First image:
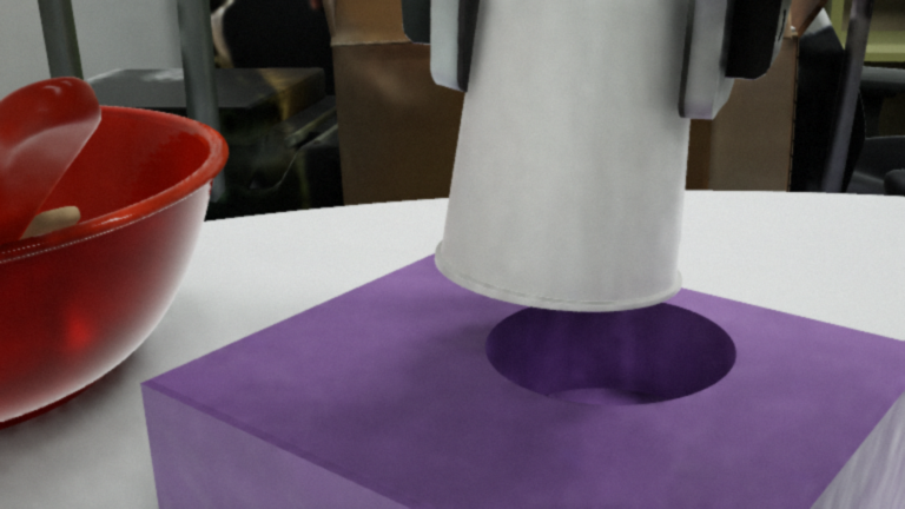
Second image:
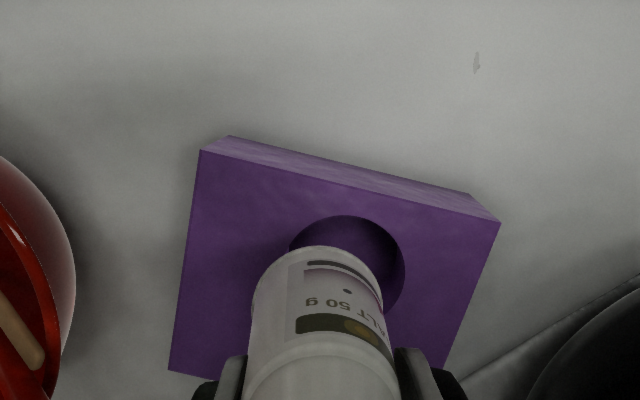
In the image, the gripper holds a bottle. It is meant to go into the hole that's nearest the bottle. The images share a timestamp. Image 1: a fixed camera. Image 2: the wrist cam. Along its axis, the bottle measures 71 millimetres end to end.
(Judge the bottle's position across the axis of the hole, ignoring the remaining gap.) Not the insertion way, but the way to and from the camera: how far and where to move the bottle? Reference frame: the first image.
2.0 mm farther from the camera
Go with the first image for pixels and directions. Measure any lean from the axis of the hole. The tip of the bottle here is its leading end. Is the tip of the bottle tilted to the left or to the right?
The tip is tilted to the left.
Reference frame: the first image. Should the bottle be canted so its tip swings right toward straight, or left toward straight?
Right
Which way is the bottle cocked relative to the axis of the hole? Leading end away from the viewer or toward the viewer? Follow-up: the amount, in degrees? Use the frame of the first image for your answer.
4° toward
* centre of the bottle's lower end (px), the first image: (557, 272)
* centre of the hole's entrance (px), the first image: (609, 344)
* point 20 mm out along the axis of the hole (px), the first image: (612, 246)
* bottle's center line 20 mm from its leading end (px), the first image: (568, 167)
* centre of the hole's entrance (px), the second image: (342, 275)
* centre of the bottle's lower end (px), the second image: (317, 308)
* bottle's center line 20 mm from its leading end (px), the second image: (317, 339)
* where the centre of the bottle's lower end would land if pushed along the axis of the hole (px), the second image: (319, 286)
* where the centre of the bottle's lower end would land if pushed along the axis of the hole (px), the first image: (556, 347)
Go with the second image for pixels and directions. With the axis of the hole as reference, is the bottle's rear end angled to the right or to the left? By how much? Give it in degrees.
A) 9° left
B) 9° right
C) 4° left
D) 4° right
D
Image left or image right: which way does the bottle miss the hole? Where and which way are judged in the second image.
Image left
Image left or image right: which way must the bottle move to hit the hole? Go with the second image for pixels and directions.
Image right
